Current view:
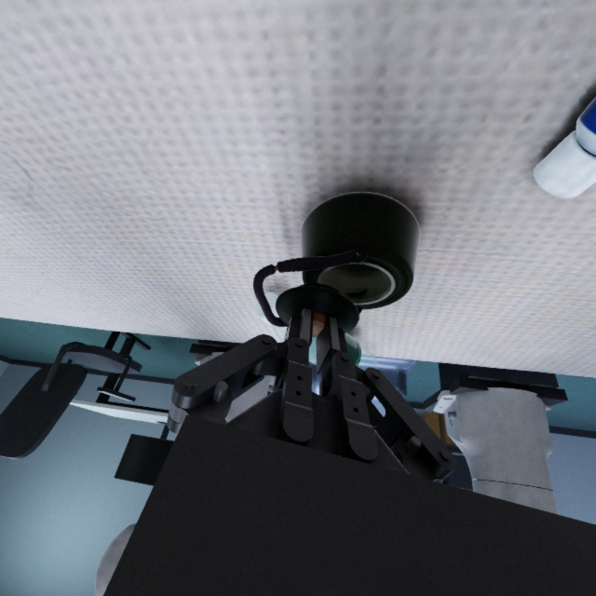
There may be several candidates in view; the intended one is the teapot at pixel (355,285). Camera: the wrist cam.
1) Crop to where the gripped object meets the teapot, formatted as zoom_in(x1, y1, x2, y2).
zoom_in(210, 200, 420, 410)
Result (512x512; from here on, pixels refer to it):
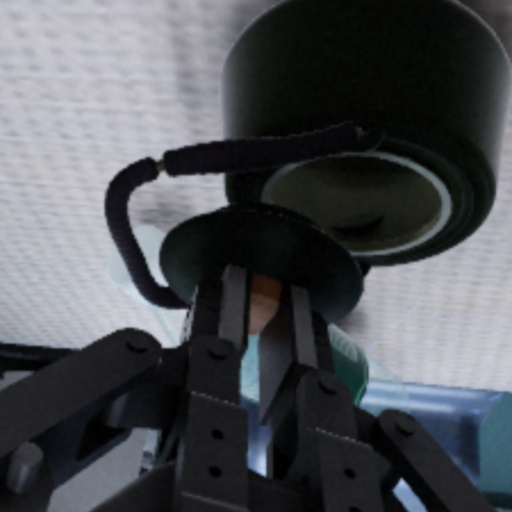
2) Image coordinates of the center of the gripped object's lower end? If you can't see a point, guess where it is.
(264, 245)
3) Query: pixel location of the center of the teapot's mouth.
(353, 208)
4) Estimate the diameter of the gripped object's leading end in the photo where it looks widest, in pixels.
137
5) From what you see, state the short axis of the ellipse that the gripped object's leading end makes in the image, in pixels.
78
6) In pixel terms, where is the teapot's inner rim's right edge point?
(441, 216)
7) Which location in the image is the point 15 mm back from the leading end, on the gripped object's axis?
(256, 285)
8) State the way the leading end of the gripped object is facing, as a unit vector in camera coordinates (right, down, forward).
[0.20, -0.80, 0.57]
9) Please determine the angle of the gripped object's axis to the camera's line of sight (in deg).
55
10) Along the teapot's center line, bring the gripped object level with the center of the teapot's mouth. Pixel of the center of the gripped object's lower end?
(270, 199)
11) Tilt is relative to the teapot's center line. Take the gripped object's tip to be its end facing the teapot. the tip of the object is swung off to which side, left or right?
right
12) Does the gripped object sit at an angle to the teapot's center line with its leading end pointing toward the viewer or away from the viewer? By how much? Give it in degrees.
5° away
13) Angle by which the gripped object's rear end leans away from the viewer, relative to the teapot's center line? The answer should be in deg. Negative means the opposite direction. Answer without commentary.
-5
